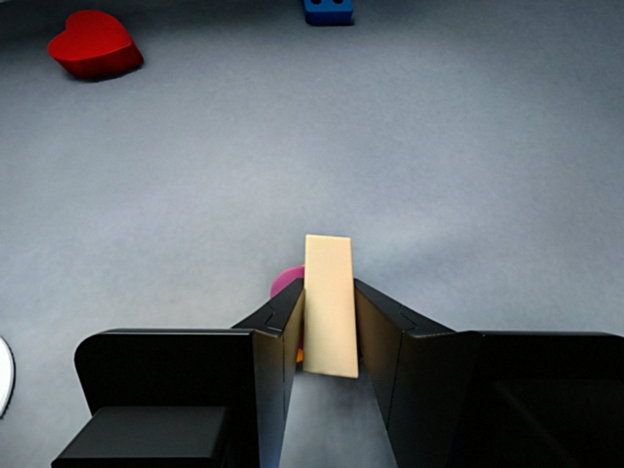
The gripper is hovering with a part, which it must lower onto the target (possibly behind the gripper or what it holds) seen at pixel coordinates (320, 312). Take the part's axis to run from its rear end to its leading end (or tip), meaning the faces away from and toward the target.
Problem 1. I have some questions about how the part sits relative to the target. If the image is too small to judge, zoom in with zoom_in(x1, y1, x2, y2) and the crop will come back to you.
zoom_in(260, 210, 470, 420)
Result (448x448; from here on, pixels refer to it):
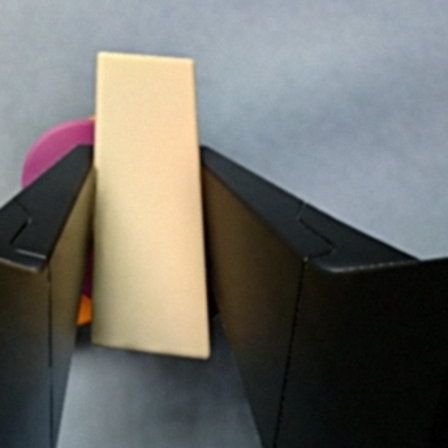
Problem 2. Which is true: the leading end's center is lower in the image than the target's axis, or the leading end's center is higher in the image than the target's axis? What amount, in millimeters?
Higher, 6.8 mm
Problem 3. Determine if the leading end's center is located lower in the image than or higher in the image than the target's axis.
Higher
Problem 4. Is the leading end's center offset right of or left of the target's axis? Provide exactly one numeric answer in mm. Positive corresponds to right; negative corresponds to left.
2.3
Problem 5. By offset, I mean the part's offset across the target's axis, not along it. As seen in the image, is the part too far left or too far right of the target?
Too far right
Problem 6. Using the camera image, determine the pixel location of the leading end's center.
[138, 190]
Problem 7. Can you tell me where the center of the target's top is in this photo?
[129, 218]
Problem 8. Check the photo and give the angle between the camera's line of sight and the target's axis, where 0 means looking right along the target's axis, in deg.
8°
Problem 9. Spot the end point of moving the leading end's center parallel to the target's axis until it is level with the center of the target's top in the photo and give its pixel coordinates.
[138, 190]
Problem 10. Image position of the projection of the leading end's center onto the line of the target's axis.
[130, 219]
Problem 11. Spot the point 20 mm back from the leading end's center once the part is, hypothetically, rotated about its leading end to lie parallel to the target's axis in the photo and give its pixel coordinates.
[150, 193]
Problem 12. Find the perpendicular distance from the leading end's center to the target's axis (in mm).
7.2 mm
